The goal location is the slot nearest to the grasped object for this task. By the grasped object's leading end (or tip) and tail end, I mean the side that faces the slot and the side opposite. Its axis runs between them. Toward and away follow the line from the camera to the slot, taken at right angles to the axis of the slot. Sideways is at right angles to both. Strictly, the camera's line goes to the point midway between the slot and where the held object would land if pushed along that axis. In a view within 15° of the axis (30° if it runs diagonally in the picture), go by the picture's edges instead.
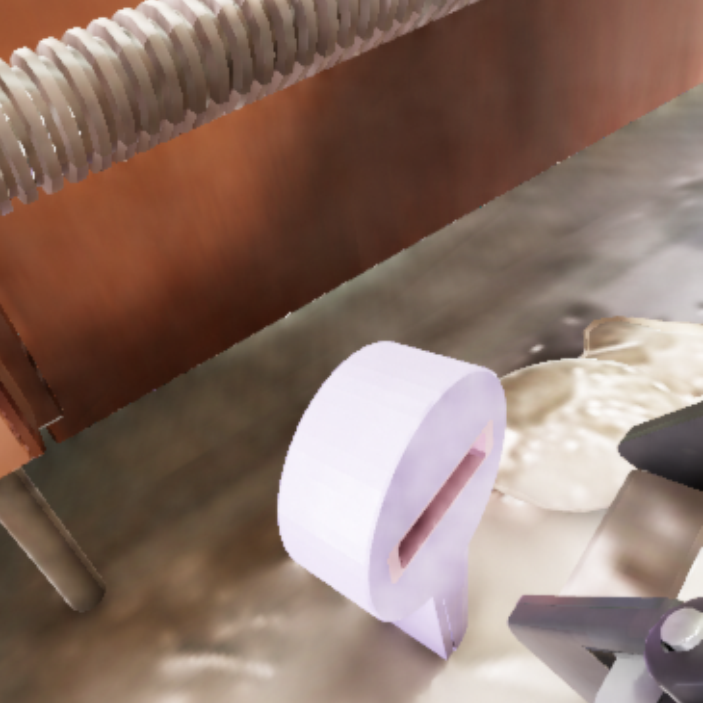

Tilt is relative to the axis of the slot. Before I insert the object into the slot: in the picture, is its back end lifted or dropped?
Dropped
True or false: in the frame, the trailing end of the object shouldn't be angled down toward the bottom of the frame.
True
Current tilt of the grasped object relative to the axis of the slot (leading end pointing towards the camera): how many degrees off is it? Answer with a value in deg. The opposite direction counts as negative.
-1
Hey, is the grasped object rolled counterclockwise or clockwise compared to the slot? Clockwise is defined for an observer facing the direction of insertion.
Counterclockwise
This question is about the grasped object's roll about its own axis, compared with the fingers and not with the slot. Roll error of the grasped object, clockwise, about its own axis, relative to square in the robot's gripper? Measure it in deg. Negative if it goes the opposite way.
-1
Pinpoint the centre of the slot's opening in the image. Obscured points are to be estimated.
(445, 497)
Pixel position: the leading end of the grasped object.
(589, 548)
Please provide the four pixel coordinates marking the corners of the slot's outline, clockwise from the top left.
(485, 428), (486, 455), (401, 572), (397, 546)
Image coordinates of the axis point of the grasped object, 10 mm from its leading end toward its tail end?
(652, 579)
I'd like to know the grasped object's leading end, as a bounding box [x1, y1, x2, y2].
[541, 462, 633, 640]
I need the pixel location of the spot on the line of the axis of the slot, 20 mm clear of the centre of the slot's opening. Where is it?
(538, 540)
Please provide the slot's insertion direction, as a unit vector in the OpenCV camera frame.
[-0.66, -0.25, 0.71]
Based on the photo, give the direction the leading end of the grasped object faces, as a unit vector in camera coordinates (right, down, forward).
[-0.63, -0.29, 0.72]
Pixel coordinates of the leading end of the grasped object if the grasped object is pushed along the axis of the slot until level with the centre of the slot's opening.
(446, 484)
